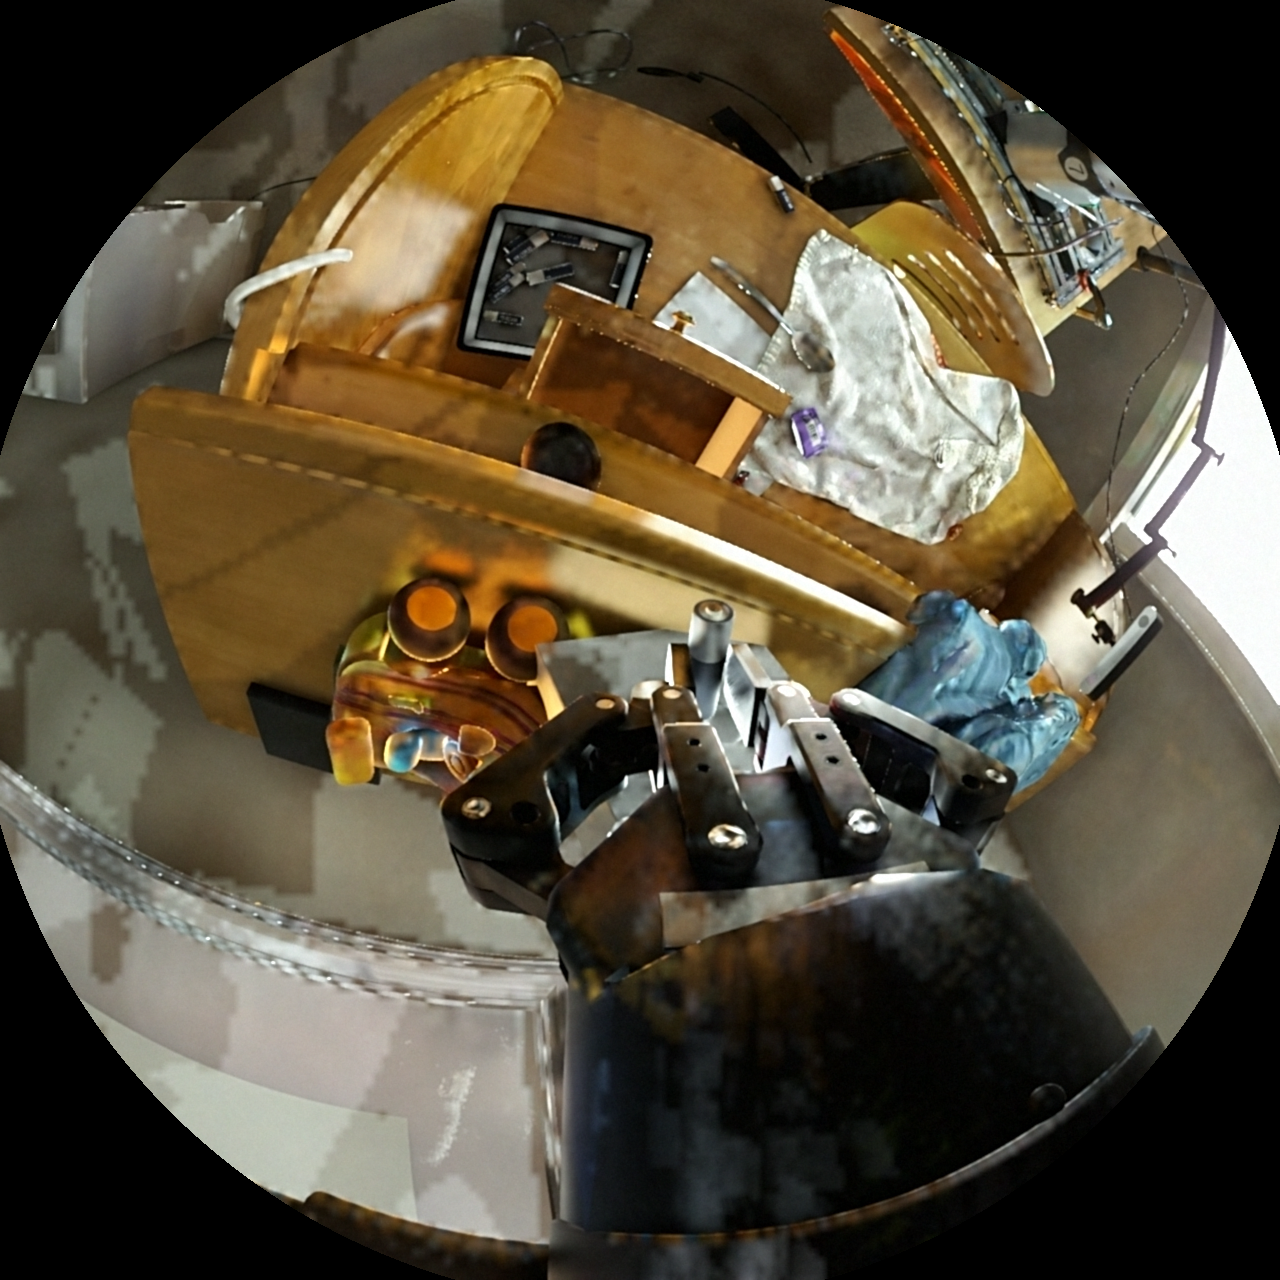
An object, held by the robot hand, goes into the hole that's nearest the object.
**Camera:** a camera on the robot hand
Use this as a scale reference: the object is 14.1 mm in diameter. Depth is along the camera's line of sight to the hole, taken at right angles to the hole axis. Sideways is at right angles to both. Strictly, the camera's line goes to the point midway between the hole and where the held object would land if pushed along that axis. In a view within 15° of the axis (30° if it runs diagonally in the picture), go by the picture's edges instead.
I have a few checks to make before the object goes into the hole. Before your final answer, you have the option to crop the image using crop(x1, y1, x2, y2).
crop(580, 550, 810, 780)
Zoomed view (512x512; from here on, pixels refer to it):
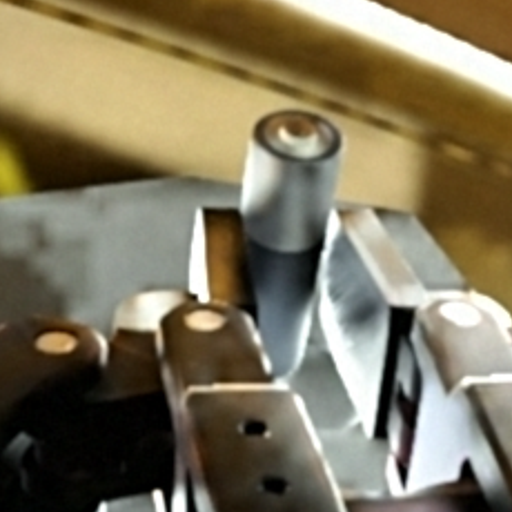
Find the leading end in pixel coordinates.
[262, 353]
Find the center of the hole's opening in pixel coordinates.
[318, 386]
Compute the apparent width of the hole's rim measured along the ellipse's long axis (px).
106 px
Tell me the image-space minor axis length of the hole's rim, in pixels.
74 px
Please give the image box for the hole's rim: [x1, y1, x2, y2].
[269, 344, 365, 430]
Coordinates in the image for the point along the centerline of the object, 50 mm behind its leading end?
[298, 132]
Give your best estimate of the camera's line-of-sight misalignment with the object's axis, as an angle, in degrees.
41°
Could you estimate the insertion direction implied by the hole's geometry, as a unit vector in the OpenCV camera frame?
[-0.30, 0.71, 0.64]
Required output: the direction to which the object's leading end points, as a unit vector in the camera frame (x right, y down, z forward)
[-0.02, 0.76, 0.65]
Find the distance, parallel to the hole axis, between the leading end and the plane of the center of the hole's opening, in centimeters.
0.4 cm
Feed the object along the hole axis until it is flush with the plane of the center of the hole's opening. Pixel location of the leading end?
[254, 366]
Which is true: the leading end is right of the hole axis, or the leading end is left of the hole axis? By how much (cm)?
left, 1.2 cm
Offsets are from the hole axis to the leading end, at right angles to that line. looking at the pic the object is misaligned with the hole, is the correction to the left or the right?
to the right
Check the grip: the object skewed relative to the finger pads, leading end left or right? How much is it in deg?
left, 1°
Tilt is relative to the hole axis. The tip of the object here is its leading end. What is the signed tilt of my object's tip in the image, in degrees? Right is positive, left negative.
14°
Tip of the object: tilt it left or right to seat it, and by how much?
Left by 14°
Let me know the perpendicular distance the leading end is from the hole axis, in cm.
1.3 cm
